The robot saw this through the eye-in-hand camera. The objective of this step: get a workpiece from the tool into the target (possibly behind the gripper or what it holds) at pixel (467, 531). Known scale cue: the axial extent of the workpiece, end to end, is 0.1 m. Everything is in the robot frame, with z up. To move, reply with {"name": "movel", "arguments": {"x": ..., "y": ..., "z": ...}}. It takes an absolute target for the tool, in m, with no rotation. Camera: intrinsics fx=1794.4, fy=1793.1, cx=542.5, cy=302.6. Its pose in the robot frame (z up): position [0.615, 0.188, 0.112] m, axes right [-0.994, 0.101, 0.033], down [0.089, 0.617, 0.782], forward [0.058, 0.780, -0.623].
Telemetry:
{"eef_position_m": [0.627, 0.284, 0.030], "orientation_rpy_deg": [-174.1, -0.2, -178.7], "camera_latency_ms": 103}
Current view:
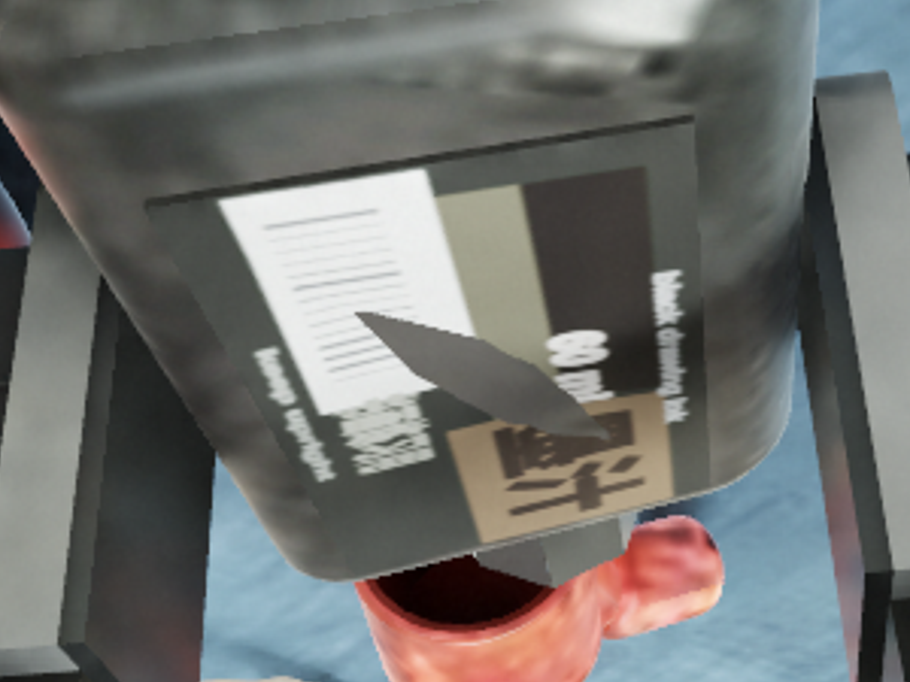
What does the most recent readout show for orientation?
[-174.1, -0.2, -178.7]
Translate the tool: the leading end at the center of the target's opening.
{"name": "movel", "arguments": {"x": 0.636, "y": 0.289, "z": 0.031}}
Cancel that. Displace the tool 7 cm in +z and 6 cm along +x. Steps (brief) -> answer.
Now at [0.627, 0.284, 0.030]
Move by [0.060, 0.000, 0.070]
x: 0.627 + 0.060 = 0.687
y: 0.284 + 0.000 = 0.284
z: 0.030 + 0.070 = 0.100
Final answer: {"name": "movel", "arguments": {"x": 0.687, "y": 0.284, "z": 0.100}}
